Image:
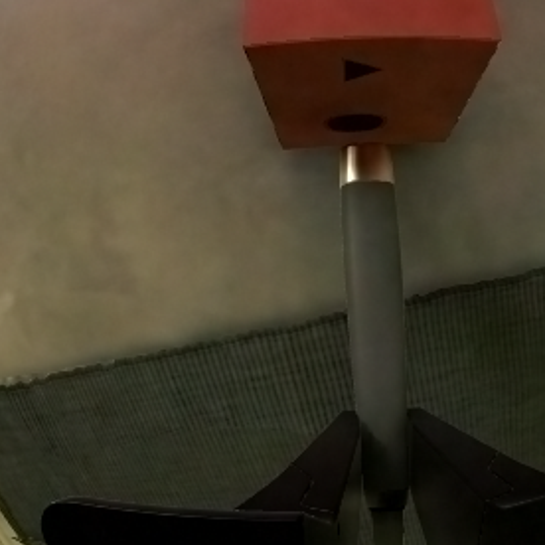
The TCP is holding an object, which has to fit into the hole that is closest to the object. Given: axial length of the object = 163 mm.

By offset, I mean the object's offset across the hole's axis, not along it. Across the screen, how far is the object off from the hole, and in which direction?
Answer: 2 mm to the right

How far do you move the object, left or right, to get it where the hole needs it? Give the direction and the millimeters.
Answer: 2 mm left

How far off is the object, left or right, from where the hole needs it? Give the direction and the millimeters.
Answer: 2 mm right

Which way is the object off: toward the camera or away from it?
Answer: Toward the camera, 4 mm.

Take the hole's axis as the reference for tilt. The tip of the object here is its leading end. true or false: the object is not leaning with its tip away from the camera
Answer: false
